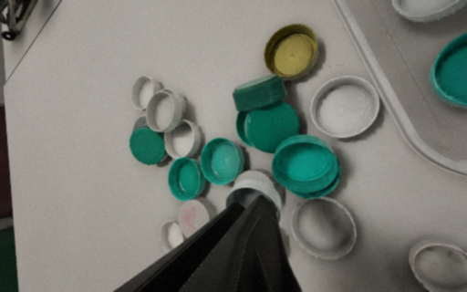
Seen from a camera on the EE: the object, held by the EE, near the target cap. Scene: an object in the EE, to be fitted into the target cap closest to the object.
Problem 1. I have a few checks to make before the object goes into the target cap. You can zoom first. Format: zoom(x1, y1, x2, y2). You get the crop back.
zoom(150, 42, 400, 292)
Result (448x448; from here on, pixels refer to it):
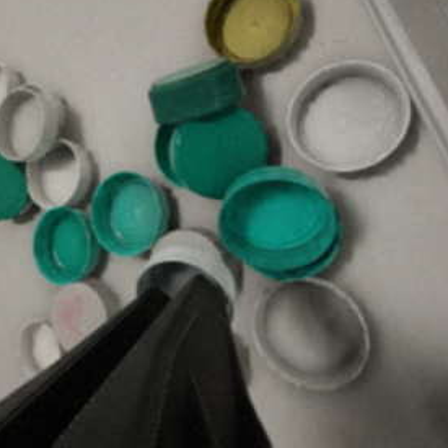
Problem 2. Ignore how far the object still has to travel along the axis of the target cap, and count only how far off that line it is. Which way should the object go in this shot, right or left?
It should go right.
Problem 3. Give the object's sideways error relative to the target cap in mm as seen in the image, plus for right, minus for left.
-25.3 mm
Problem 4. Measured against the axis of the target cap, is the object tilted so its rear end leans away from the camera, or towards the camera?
towards
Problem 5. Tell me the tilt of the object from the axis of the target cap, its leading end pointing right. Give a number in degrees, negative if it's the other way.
+6
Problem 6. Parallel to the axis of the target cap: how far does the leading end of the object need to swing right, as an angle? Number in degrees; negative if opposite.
-6
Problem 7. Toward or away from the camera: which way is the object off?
Toward the camera
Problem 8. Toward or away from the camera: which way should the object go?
Away from the camera
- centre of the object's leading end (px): (190, 280)
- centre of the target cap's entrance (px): (274, 227)
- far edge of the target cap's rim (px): (269, 268)
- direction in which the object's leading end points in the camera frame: [0.33, -0.40, 0.85]
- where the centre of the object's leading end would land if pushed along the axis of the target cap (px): (204, 211)
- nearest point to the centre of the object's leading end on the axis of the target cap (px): (279, 302)
